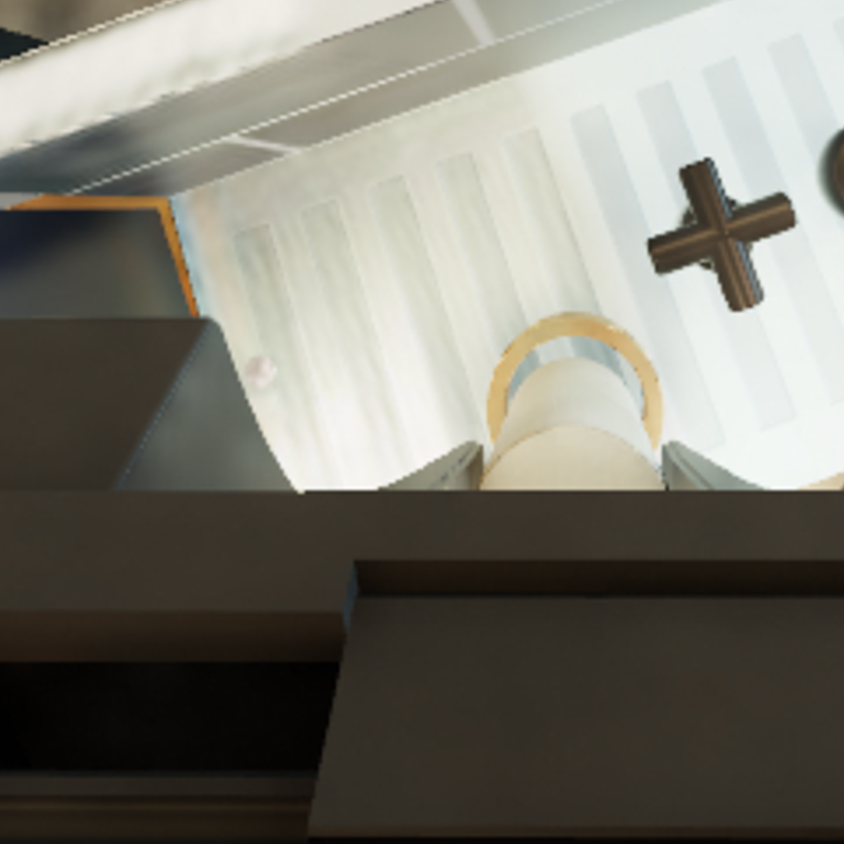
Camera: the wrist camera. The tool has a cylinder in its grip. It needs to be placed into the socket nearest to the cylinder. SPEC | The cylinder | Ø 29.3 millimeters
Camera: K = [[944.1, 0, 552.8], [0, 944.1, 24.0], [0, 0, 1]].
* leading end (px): (573,425)
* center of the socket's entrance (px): (575,410)
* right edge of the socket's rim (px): (647,411)
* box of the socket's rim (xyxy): [504, 336, 646, 486]
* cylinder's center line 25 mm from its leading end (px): (573,447)
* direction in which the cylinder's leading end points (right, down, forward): [0.02, 0.24, 0.97]
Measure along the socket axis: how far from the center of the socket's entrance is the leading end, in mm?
Hard to tell from nearly end-on: probably 0 to 18 mm. A side view would settle it.
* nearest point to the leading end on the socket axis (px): (574,412)
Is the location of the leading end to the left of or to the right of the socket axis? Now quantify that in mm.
0.5 mm left
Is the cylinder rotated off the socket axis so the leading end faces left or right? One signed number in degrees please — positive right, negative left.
-1
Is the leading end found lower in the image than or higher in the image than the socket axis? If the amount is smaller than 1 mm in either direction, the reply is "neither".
lower
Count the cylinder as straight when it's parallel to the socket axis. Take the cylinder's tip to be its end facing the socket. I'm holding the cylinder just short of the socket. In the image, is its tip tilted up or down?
Down
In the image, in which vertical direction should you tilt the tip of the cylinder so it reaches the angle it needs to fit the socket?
Up
